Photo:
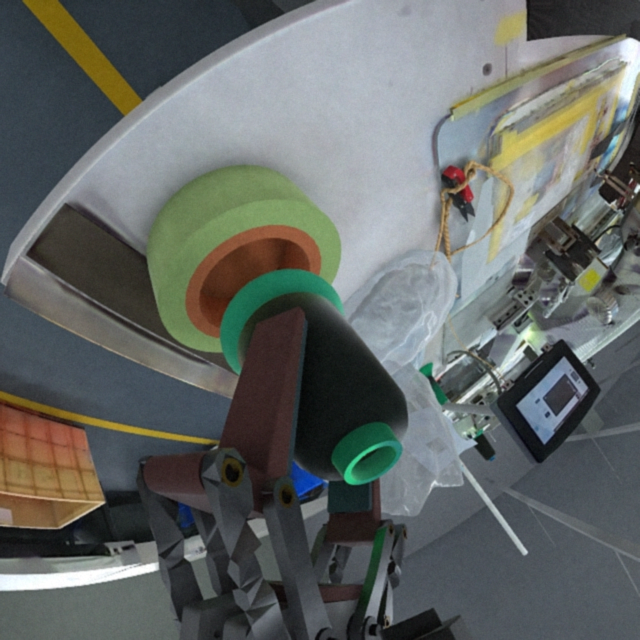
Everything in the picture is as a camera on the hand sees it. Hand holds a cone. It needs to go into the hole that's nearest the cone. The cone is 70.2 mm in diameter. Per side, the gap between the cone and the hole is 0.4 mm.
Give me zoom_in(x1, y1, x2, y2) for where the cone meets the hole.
zoom_in(100, 160, 450, 510)
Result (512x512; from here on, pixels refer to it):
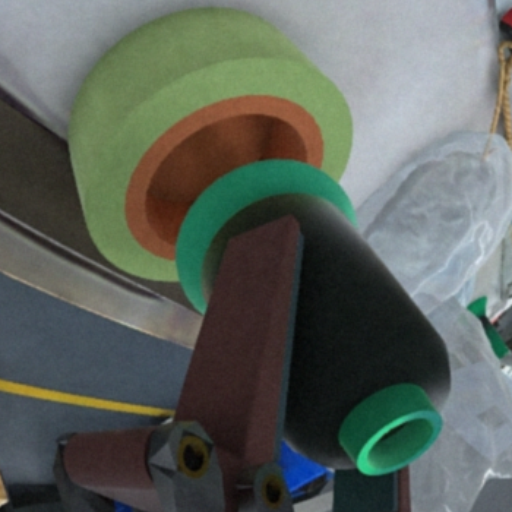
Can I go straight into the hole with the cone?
Not yet. Tilt the cone's rear end 24° away from the viewer, pivoting on its leading end. Shift the cone 1 mm to the left and 4 mm toward the viewer. Then slide it straight in.
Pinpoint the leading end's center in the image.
[269, 249]
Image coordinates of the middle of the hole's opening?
[229, 188]
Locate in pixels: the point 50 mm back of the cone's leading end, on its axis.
[319, 334]
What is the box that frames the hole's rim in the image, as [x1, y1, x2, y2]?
[145, 113, 306, 249]
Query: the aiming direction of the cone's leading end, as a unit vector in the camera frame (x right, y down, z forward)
[-0.38, -0.46, 0.80]
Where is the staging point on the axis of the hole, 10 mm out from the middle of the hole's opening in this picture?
[239, 205]
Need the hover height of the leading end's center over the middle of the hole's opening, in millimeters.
32 mm
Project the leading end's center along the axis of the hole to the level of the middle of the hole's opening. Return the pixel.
[235, 192]
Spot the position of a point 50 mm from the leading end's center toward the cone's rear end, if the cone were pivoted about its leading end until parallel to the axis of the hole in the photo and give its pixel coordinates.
[337, 362]
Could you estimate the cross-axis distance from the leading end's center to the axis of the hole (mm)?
4 mm
